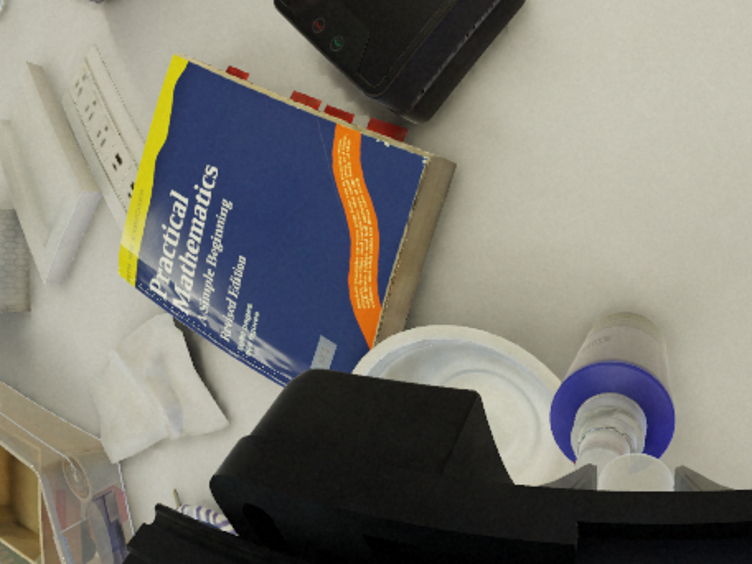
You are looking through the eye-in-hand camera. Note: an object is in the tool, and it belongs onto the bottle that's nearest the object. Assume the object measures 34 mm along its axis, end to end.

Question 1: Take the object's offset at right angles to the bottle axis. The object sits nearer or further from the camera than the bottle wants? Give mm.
Nearer, 2.9 mm.
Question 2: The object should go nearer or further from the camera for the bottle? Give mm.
Further, 2.9 mm.
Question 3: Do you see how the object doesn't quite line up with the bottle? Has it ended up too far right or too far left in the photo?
It's ended up too far right.
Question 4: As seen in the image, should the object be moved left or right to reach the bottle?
Left
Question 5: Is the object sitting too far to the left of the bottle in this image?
No
